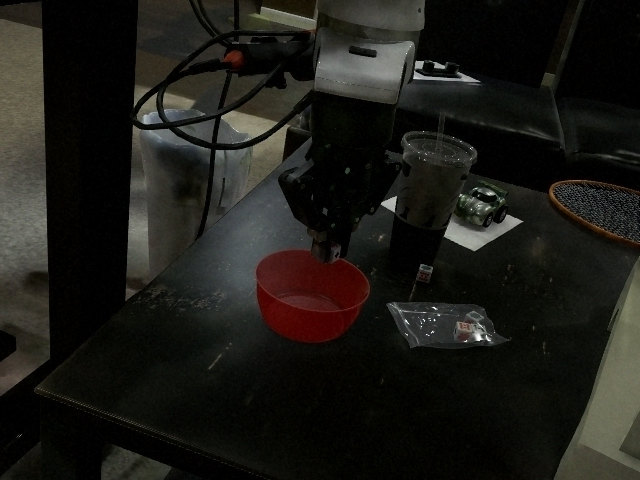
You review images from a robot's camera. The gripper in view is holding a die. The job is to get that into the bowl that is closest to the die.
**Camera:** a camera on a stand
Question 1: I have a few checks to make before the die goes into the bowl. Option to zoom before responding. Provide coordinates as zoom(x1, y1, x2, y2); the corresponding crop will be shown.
zoom(230, 200, 450, 420)
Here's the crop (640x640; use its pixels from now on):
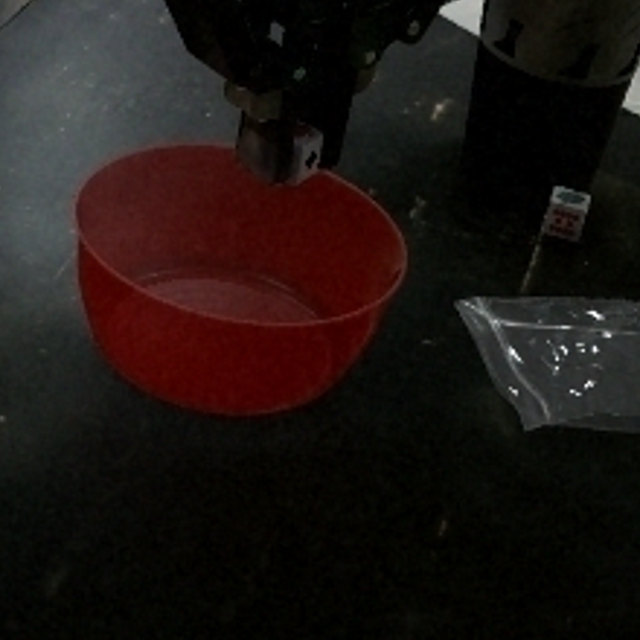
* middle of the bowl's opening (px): [241, 227]
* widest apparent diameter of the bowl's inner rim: 331 px
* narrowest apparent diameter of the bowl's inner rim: 171 px
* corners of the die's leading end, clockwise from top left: [255, 169], [279, 153], [319, 171], [295, 188]
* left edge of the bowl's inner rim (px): [78, 193]
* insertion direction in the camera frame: [-0.17, 0.87, 0.46]
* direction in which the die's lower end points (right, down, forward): [-0.17, 0.87, 0.47]
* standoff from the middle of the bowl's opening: 30.3 mm
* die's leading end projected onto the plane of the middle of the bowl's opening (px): [271, 245]
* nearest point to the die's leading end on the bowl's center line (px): [255, 152]

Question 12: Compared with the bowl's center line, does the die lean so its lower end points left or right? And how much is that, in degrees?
0°

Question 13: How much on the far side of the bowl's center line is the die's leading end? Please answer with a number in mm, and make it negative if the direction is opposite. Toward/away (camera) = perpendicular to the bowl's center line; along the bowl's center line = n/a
-8.0

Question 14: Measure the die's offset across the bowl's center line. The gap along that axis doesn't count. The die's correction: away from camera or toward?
Away from the camera.

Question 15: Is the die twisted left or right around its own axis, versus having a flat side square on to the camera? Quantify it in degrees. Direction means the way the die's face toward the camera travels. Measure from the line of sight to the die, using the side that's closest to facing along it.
Hard to tell from this view: probably between 50° left and 21° left. I'd look again from closer, or from another side.
